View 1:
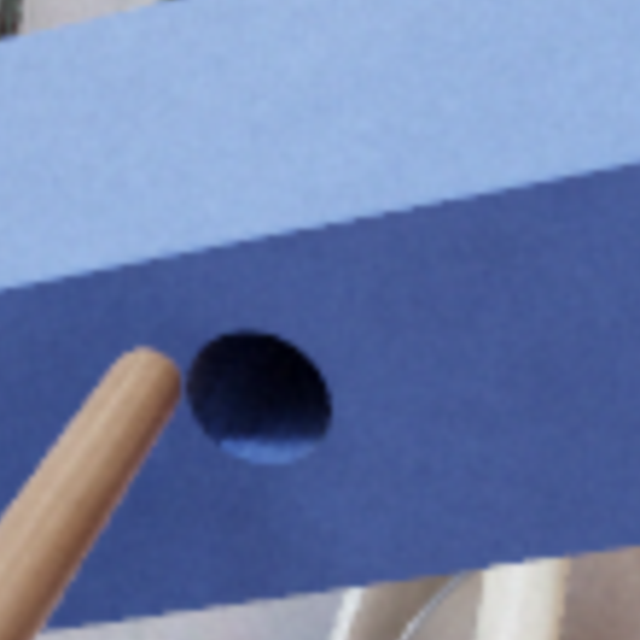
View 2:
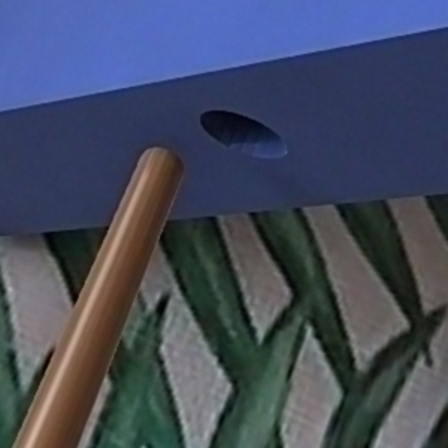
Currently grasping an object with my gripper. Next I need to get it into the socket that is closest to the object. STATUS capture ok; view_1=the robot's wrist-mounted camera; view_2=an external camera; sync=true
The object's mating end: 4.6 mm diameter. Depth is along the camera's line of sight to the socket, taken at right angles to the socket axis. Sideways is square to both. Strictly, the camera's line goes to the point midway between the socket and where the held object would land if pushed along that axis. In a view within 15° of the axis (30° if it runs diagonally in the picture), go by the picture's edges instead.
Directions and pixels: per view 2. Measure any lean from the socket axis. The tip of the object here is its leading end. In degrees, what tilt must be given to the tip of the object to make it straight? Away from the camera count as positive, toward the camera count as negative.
+2°
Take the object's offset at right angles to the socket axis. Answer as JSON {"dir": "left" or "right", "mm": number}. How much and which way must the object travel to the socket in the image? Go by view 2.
{"dir": "right", "mm": 4.9}
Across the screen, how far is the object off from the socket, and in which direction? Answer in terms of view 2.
4.9 mm to the left
